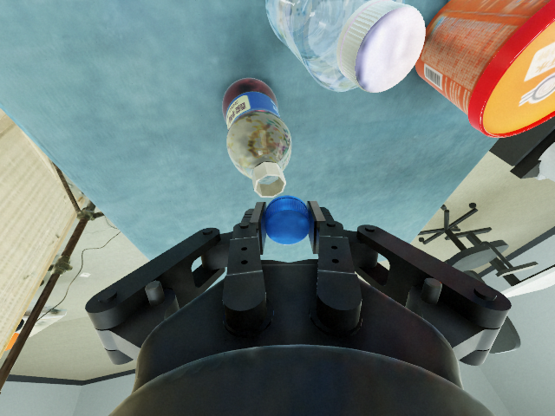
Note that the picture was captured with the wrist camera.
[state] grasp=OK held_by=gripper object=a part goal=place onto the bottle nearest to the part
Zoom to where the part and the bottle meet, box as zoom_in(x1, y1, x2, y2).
zoom_in(240, 140, 350, 250)
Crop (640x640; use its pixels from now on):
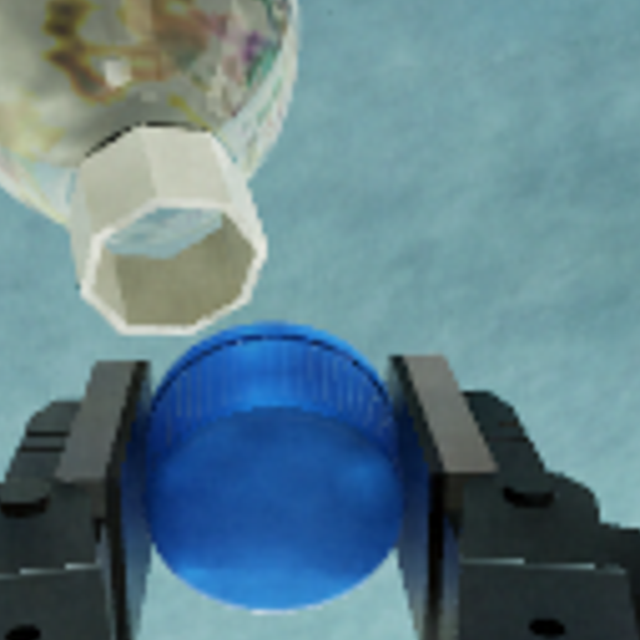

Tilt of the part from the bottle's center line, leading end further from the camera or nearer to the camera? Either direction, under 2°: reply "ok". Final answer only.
Further

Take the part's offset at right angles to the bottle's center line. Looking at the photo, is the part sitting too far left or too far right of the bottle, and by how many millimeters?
Too far right, 6 mm

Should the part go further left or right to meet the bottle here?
left

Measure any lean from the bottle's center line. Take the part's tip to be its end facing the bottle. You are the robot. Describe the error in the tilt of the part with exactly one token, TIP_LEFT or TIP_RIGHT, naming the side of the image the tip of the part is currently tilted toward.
TIP_RIGHT

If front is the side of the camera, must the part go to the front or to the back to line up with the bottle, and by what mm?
To the front, 8 mm.

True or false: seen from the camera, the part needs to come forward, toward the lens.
True
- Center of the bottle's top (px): [173, 270]
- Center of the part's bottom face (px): [270, 429]
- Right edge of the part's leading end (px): [392, 405]
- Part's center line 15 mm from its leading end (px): [274, 502]
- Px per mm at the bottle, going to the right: 7.6
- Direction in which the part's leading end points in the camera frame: [0.01, -0.53, 0.85]
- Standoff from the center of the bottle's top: 23 mm
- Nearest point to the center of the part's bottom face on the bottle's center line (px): [207, 401]
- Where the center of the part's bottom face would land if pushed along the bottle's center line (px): [232, 300]
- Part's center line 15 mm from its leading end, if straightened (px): [298, 527]
